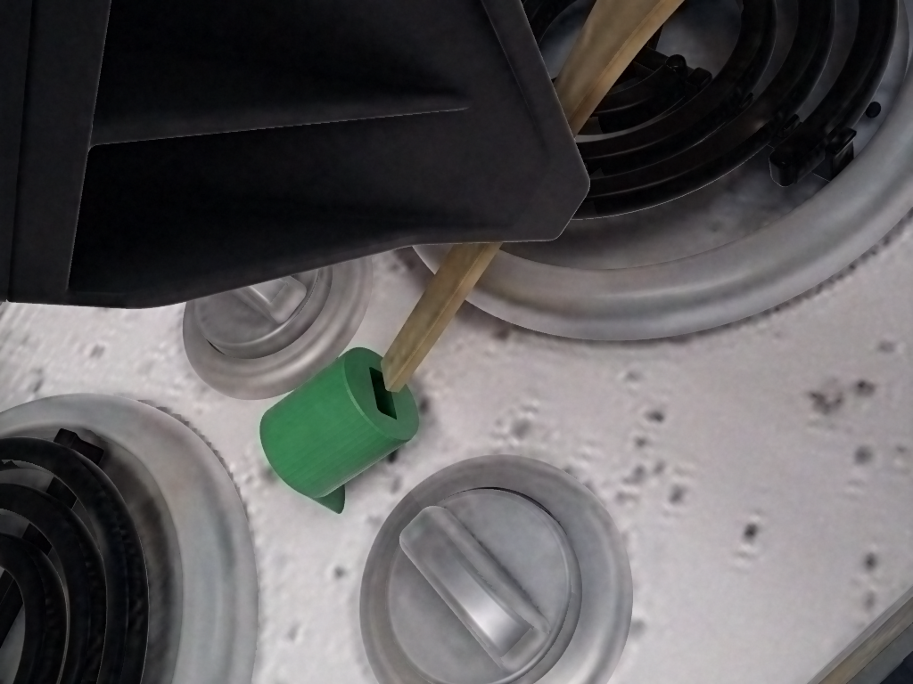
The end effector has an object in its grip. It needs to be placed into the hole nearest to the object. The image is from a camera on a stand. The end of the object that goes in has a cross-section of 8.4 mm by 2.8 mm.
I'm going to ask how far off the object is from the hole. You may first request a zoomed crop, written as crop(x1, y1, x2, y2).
crop(320, 260, 510, 450)
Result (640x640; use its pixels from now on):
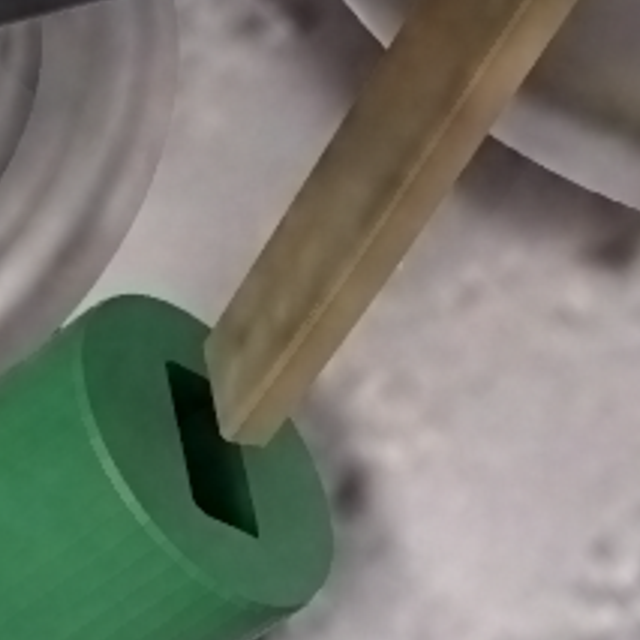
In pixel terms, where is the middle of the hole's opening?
(211, 447)
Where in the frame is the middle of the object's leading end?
(233, 393)
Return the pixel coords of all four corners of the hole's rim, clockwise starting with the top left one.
(163, 355), (227, 389), (261, 540), (194, 509)
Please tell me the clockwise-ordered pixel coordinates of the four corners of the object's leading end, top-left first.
(201, 338), (244, 345), (264, 448), (221, 442)
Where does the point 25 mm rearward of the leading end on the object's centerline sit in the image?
(425, 100)
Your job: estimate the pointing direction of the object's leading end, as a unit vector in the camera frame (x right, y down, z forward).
[-0.45, 0.64, 0.62]
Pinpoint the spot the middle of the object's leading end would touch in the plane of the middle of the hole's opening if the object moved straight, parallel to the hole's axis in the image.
(181, 429)
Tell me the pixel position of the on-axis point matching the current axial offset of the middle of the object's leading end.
(262, 411)
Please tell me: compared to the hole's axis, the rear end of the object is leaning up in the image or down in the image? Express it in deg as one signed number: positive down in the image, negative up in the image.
-15
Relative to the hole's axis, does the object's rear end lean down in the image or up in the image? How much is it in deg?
Up, 15°
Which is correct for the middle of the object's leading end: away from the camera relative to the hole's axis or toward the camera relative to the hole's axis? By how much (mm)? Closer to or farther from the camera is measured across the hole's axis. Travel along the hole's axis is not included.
Toward, 1.8 mm
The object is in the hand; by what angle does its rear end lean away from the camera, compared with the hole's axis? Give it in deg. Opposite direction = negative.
-17
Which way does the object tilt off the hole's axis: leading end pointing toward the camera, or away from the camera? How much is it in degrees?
Away, 17°
